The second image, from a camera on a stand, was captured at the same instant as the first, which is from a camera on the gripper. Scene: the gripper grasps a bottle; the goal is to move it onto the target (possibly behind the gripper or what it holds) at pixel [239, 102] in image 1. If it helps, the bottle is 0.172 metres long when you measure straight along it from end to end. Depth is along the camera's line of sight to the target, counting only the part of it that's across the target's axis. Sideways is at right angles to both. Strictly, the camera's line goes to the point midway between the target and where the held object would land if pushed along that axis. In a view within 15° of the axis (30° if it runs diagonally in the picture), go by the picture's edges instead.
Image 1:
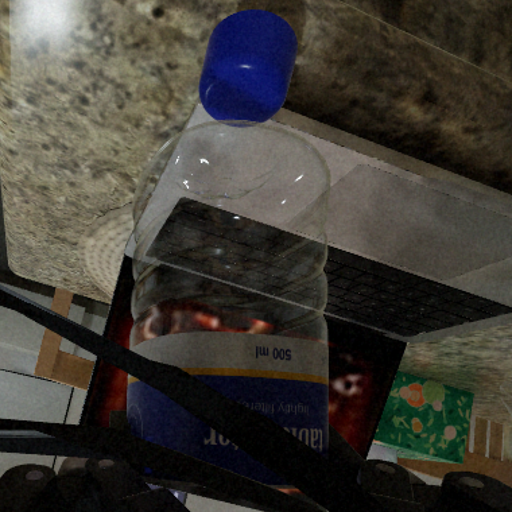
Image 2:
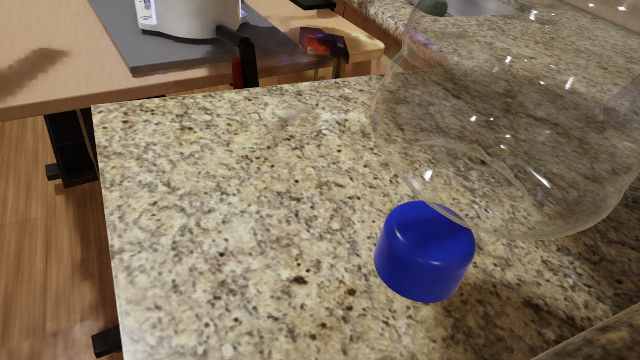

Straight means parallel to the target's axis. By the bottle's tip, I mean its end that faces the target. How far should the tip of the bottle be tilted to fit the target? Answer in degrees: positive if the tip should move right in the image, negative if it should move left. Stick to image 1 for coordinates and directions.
+12°

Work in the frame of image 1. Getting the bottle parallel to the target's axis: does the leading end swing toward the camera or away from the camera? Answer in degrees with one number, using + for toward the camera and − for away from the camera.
-2

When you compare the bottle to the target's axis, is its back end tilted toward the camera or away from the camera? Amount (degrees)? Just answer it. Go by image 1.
Away, 2°

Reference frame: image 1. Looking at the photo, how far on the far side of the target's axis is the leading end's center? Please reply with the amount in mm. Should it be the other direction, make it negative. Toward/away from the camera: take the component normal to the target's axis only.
3.0

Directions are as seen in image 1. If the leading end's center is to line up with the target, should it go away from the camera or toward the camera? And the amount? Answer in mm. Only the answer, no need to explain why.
Toward, 3.0 mm
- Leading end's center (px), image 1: (225, 166)
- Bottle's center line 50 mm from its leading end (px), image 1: (222, 306)
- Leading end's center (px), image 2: (465, 179)
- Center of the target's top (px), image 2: (433, 226)
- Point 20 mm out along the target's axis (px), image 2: (453, 180)
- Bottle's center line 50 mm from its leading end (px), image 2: (573, 2)
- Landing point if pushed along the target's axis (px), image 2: (441, 231)
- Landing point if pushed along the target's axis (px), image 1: (239, 109)
